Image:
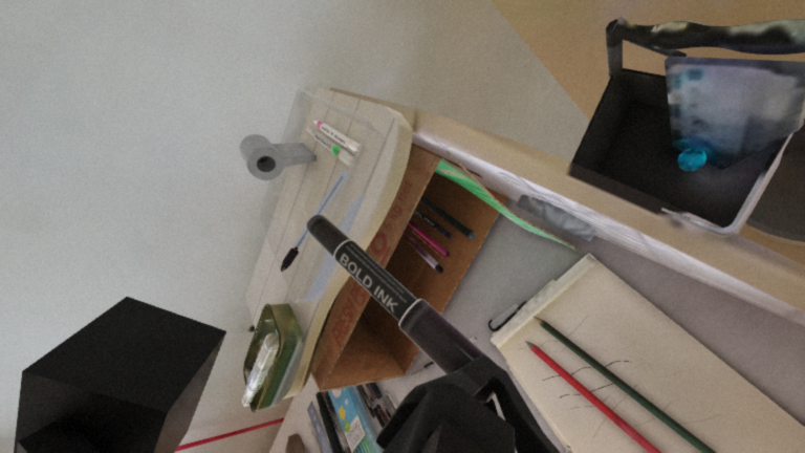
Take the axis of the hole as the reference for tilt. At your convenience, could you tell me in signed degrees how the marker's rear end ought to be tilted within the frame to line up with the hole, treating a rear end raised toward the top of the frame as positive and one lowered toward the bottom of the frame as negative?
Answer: +13°
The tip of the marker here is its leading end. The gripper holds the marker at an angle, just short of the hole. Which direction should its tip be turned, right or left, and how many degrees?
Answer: Right, 15 degrees
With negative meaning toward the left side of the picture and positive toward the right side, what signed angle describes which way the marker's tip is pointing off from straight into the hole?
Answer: -15°
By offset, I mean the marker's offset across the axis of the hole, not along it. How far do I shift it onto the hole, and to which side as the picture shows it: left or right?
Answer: 3.2 mm to the left
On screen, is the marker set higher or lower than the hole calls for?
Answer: higher
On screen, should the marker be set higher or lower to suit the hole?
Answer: lower
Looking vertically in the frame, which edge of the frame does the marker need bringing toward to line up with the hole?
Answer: The bottom edge
